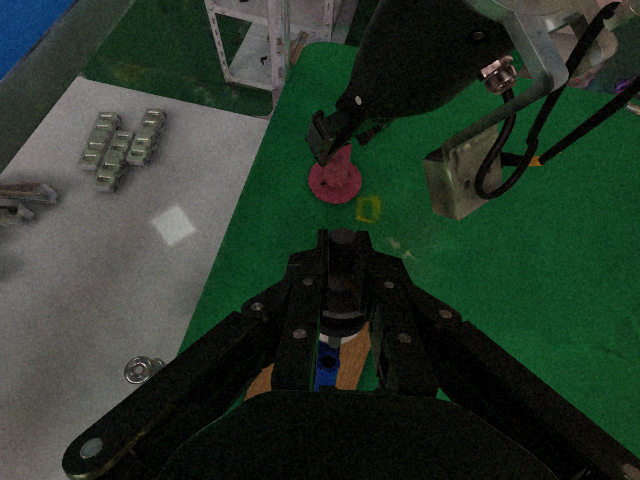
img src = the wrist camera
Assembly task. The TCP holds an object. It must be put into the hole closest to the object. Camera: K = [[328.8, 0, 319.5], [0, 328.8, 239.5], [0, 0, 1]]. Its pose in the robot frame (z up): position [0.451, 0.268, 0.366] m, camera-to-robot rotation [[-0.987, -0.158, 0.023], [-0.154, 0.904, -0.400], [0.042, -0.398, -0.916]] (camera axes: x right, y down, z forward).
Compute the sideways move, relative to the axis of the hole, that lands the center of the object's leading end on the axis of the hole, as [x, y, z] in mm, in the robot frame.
[0.4, -7.4, -4.0]
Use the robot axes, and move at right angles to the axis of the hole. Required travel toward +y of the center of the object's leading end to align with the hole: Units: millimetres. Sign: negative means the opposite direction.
-7.4
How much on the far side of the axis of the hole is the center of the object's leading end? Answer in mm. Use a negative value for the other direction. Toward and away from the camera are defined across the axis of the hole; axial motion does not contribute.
-8.3
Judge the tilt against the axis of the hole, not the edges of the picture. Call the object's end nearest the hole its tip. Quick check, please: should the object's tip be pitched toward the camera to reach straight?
No
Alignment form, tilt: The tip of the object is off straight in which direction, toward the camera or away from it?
The tip is off straight by 4° toward the camera.
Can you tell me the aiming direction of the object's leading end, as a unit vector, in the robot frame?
[-0.09, 0.54, -0.84]
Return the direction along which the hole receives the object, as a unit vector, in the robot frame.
[0.00, 0.47, -0.88]
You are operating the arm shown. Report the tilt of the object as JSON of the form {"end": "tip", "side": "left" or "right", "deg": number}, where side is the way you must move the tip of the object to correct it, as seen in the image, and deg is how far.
{"end": "tip", "side": "left", "deg": 6}
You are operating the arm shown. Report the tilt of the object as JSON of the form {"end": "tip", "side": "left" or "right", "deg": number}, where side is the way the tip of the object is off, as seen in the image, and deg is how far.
{"end": "tip", "side": "right", "deg": 6}
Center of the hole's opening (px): (328,361)
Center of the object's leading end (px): (334,343)
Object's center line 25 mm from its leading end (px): (336,314)
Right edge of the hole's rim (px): (334,362)
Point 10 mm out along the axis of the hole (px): (330,353)
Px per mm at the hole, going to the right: 1.5
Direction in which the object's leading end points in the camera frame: [-0.03, 0.83, 0.55]
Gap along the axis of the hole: 33.1 mm
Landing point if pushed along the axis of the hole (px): (327,372)
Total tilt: 7 degrees
